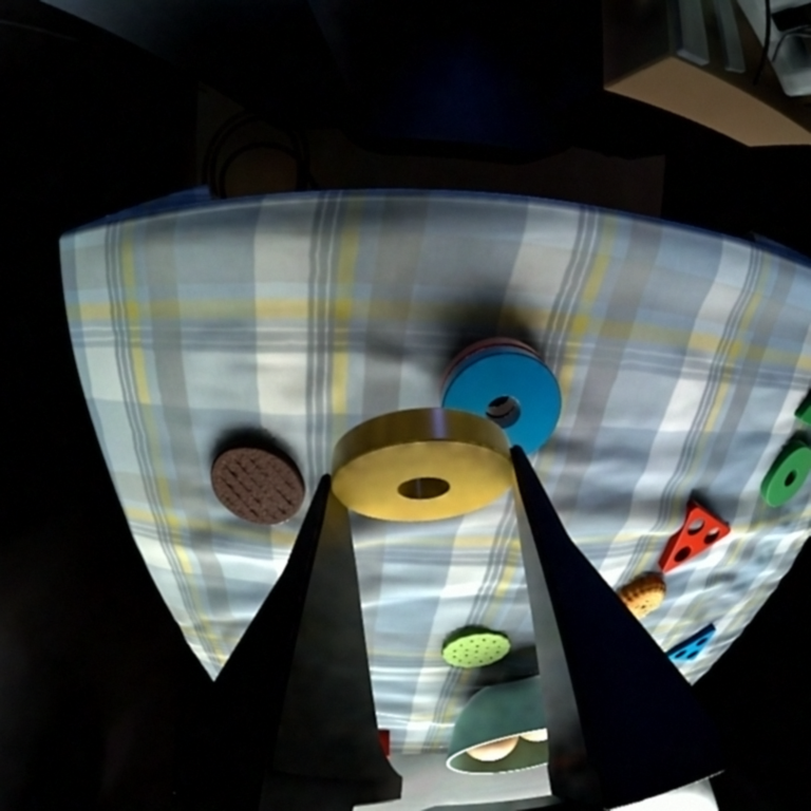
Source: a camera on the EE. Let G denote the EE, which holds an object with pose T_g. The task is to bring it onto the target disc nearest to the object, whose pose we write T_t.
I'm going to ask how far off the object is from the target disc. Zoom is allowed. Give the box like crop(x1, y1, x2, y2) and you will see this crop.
crop(180, 180, 680, 680)
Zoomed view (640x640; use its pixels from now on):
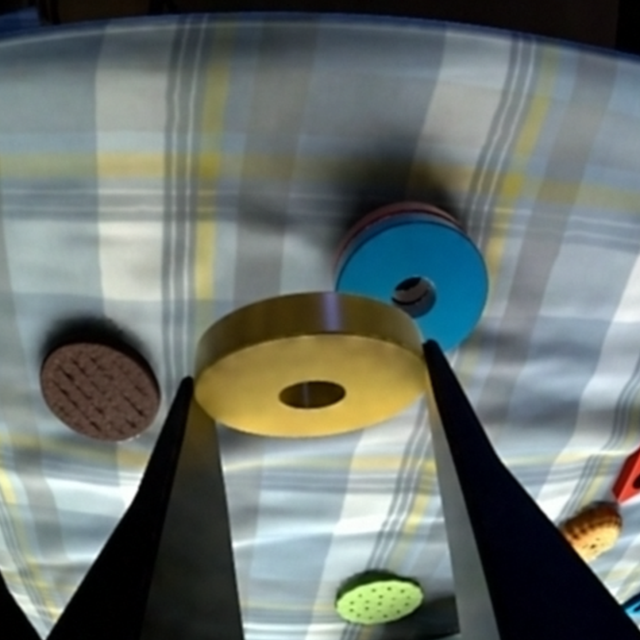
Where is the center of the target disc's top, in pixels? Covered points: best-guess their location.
(414, 297)
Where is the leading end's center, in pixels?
(309, 357)
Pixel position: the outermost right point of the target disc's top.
(489, 274)
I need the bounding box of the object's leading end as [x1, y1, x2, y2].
[194, 289, 421, 404]
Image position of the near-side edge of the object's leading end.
(267, 296)
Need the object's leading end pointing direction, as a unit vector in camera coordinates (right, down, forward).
[-0.05, -0.80, 0.59]
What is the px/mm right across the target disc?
3.5
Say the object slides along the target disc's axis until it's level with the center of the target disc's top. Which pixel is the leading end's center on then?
(301, 272)
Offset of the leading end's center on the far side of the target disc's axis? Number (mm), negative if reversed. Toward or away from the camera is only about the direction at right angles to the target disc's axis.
-17.7
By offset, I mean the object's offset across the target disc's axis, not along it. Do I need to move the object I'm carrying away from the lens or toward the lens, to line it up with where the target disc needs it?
I need to move it away from the lens.
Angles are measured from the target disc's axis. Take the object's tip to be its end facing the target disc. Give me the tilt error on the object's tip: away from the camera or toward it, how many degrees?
Toward the camera, 27°
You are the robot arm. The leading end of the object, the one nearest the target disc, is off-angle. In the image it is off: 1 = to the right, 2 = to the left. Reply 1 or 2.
1
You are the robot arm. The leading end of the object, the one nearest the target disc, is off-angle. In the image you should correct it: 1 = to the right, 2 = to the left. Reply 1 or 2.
2
